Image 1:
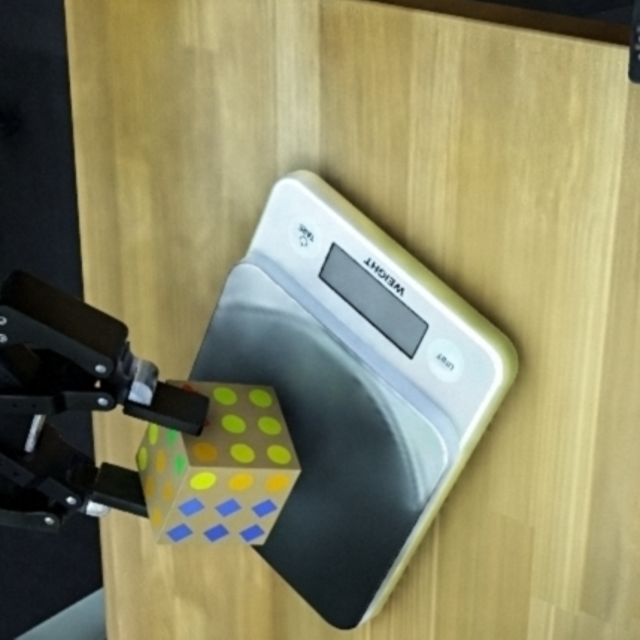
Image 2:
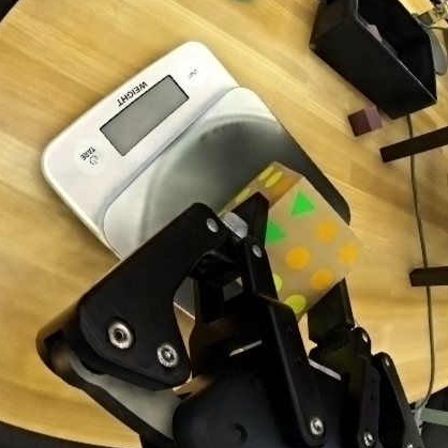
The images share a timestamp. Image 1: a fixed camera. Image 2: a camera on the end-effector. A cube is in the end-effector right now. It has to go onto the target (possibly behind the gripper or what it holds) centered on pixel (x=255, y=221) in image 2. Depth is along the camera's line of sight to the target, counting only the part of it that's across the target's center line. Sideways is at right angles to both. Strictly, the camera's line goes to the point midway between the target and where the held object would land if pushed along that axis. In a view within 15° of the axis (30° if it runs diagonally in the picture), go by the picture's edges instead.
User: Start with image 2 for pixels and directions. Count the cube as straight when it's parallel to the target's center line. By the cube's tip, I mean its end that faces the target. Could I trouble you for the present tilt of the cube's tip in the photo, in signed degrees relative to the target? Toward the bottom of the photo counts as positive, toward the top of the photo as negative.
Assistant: -19°

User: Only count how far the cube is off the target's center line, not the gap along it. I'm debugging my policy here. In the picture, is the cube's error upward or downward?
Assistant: Downward

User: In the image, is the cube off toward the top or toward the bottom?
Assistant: Bottom

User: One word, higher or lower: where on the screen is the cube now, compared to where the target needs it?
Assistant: lower

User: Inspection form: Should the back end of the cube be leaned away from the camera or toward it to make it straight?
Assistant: The back end should be leaned 24° away from the camera.

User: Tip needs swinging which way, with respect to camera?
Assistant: Toward the camera.
